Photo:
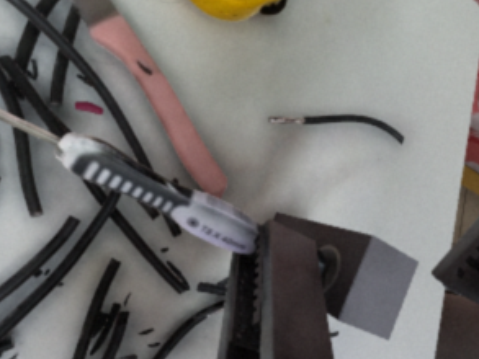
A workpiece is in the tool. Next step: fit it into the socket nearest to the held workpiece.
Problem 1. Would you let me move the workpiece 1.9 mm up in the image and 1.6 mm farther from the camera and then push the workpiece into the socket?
Yes. It's already straight, so go ahead.

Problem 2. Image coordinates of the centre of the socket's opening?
[321, 269]

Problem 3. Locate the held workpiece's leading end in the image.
[312, 270]

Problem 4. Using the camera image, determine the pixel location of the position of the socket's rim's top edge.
[330, 249]

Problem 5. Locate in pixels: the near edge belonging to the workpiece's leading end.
[324, 275]

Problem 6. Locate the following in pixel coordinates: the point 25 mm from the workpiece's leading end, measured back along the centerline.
[266, 246]

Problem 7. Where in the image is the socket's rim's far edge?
[310, 264]

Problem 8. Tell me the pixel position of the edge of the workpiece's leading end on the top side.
[321, 250]

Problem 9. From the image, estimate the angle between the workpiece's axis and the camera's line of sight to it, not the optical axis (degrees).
55

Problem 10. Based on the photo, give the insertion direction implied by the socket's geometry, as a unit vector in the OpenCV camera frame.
[0.78, 0.44, 0.44]

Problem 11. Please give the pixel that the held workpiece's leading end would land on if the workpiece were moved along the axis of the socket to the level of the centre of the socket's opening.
[322, 274]

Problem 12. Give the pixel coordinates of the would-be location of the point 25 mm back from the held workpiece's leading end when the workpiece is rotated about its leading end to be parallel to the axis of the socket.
[265, 248]
